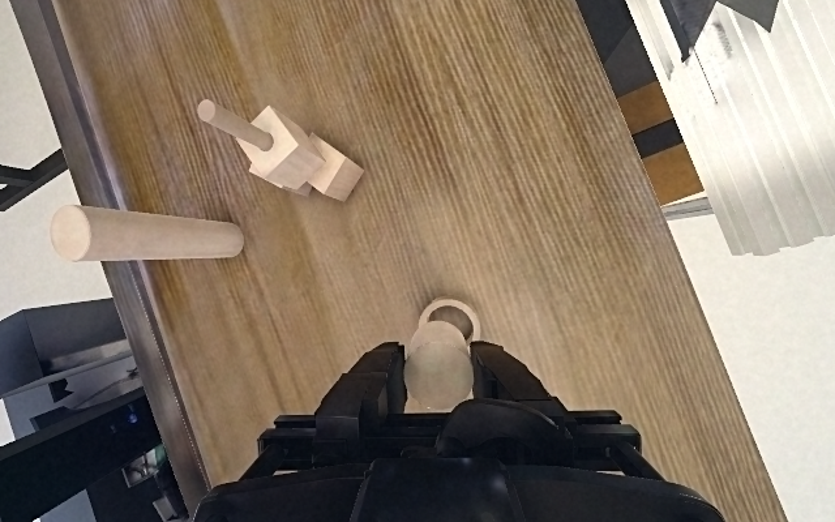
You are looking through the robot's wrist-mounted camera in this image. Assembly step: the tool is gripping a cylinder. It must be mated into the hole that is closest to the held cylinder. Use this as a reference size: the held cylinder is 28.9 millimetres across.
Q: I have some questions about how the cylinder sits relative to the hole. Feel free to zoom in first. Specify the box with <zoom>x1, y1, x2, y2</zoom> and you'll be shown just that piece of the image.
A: <zoom>370, 270, 510, 410</zoom>
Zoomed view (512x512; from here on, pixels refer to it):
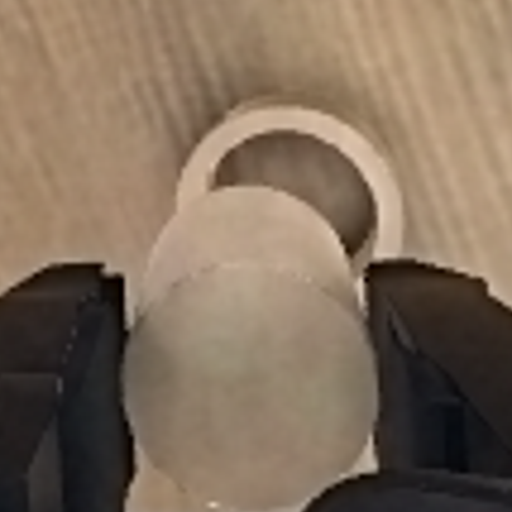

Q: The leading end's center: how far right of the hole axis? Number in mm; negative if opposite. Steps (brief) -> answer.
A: Leading end at [248, 284], hole at [286, 219]
Gap along the axis ≈ 36.8 mm
Pushed straight in, it lands at [274, 209]
Its miss has a component of 14.5 px left
Scale that way ≈ 5.67 px/mm
Offset = 14.5 / 5.67 = 2.6 mm
Answer: -2.6

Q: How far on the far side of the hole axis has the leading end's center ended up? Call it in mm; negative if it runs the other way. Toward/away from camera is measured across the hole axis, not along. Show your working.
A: Leading end at [248, 284], hole at [286, 219]
Gap along the axis ≈ 36.8 mm
Pushed straight in, it lands at [274, 209]
Its miss has a component of 5.2 px towards the camera
Scale that way ≈ 5.42 px/mm
Offset = 5.2 / 5.42 = 1.0 mm
Answer: -1.0
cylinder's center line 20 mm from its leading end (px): [249, 348]
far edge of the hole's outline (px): [260, 301]
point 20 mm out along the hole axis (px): [275, 257]
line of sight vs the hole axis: 18°
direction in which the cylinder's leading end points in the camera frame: [0.08, -0.05, 1.00]
